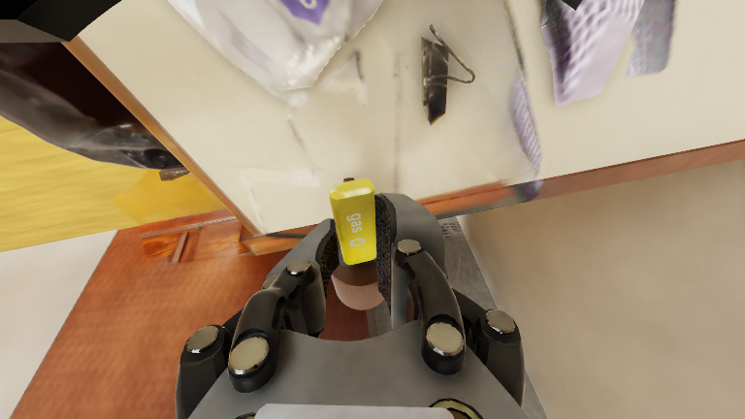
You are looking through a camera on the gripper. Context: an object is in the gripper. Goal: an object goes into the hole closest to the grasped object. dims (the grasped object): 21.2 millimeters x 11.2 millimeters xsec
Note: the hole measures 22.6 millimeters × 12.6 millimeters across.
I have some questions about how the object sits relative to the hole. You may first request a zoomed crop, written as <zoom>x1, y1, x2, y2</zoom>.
<zoom>310, 180, 430, 300</zoom>
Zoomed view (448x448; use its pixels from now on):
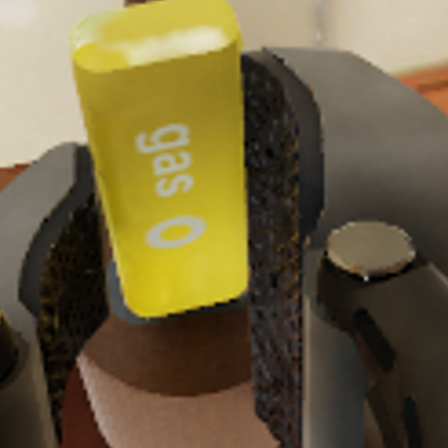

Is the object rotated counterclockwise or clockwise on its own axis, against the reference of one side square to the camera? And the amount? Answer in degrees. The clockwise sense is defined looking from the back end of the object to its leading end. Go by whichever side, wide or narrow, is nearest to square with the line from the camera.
Counterclockwise, 5.4°

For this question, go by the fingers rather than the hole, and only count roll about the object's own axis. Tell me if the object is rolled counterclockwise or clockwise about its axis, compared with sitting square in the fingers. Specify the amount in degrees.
Counterclockwise, 9.9°

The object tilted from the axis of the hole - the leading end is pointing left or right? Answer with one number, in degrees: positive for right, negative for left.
1.3

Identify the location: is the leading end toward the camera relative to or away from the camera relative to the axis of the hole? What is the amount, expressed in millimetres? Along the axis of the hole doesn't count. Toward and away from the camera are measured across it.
Toward, 3 mm

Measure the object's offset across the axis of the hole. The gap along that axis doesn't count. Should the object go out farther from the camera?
Yes

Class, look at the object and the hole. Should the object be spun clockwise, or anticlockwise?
clockwise

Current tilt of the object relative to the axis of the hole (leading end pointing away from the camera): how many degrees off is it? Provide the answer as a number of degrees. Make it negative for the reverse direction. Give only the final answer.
-2.6

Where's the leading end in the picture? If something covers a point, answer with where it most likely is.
(186, 285)

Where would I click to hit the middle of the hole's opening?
(187, 276)

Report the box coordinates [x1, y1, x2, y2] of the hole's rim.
[121, 239, 253, 315]

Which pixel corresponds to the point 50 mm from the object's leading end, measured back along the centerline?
(161, 88)

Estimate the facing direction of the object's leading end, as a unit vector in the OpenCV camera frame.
[0.03, 0.65, 0.76]

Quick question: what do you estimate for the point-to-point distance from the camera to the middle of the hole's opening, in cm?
16.4 cm

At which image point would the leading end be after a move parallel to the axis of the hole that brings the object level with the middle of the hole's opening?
(186, 289)

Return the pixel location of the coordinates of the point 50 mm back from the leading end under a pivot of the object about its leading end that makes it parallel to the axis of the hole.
(171, 100)
